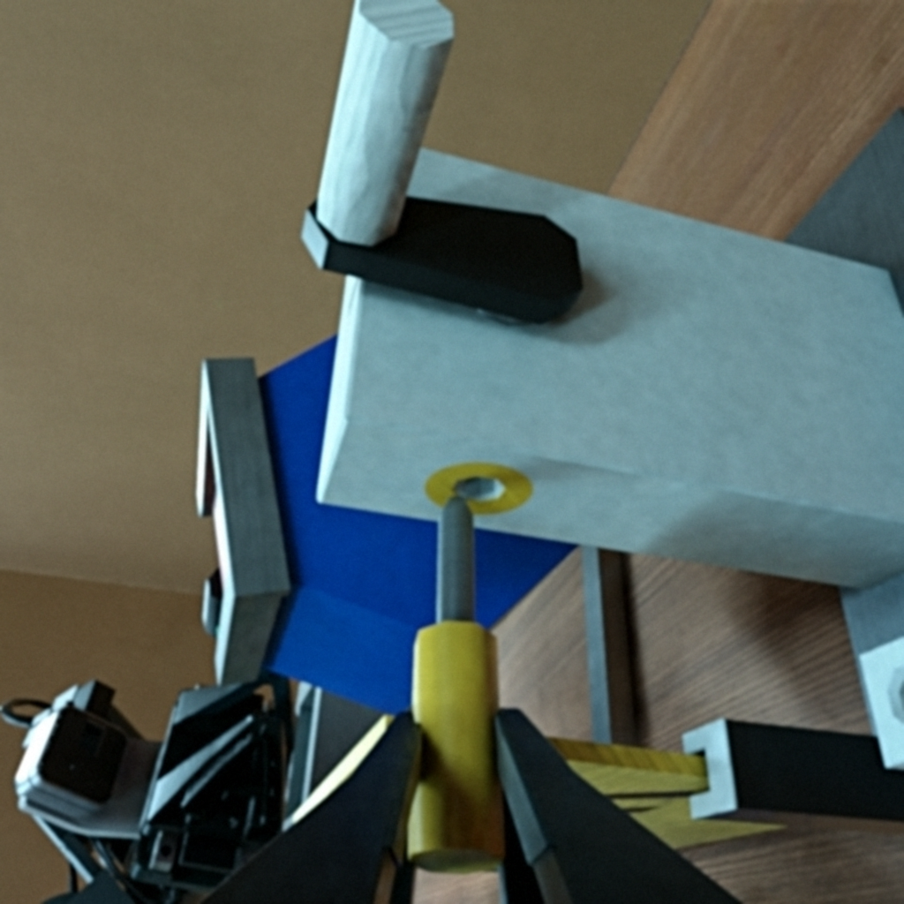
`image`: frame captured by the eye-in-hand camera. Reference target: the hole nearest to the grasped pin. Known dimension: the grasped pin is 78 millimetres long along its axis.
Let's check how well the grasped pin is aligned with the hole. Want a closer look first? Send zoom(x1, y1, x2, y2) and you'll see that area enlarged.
zoom(380, 400, 610, 630)
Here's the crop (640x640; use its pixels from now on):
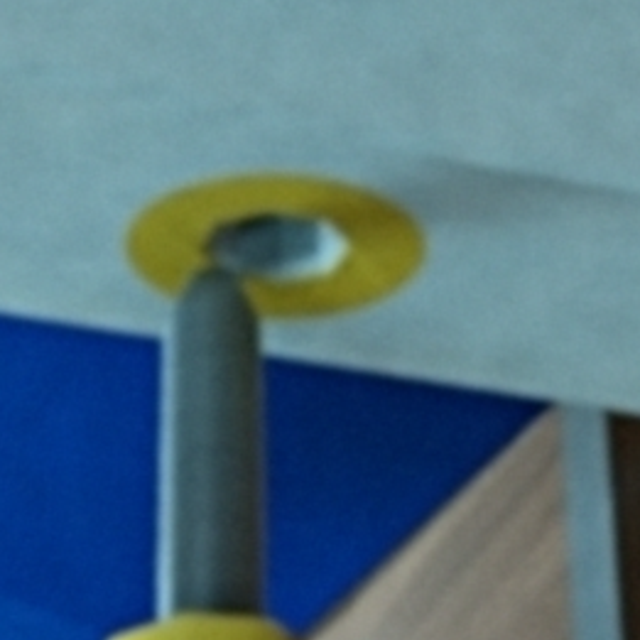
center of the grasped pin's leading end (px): x=213, y=278
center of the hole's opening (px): x=274, y=250
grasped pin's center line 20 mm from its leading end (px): x=213, y=480
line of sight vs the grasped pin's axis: 52°
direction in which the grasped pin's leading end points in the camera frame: [0.01, -0.75, 0.66]
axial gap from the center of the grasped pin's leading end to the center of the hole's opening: 3.8 mm
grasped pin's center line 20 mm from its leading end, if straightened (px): x=206, y=499
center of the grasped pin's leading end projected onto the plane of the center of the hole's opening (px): x=215, y=239
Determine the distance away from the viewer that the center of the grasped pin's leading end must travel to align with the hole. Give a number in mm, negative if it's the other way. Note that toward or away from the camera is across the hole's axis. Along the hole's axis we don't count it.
+1.7
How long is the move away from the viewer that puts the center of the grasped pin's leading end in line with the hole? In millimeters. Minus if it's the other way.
+1.7
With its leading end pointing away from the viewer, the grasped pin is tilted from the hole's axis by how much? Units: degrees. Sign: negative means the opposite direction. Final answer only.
+9
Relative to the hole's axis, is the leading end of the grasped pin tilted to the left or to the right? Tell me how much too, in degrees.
1° left
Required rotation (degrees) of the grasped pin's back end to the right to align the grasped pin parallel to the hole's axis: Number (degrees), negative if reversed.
-1
